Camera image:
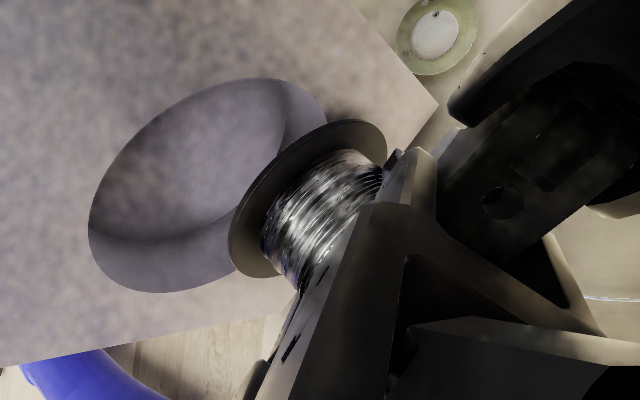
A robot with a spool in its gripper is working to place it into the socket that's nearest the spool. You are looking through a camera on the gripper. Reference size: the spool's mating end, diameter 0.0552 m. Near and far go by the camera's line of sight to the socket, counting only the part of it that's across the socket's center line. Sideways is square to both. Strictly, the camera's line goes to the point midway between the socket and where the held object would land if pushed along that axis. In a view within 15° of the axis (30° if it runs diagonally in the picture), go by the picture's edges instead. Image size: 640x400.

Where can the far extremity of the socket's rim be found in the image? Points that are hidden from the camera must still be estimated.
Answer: (278, 239)
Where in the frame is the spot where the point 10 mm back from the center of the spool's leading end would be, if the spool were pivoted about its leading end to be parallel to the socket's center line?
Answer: (335, 225)
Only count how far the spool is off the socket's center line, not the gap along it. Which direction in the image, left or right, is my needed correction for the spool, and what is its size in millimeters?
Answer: Left, 14.3 mm
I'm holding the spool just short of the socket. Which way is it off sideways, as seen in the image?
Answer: Right.
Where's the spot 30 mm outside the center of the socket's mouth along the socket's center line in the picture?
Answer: (312, 295)
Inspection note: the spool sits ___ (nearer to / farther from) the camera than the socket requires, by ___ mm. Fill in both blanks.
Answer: Farther from, 25.2 mm
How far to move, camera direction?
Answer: 25.2 mm toward the camera.
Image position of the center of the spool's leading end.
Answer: (312, 203)
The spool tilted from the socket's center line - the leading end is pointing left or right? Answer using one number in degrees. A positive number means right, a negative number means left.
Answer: 0.4
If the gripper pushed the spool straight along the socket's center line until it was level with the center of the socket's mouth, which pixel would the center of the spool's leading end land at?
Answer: (310, 200)
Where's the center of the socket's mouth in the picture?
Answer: (230, 198)
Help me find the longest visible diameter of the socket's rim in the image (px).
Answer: 273 px
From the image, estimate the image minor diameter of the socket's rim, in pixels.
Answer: 172 px
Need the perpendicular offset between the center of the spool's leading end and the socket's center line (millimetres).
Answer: 29.0 mm
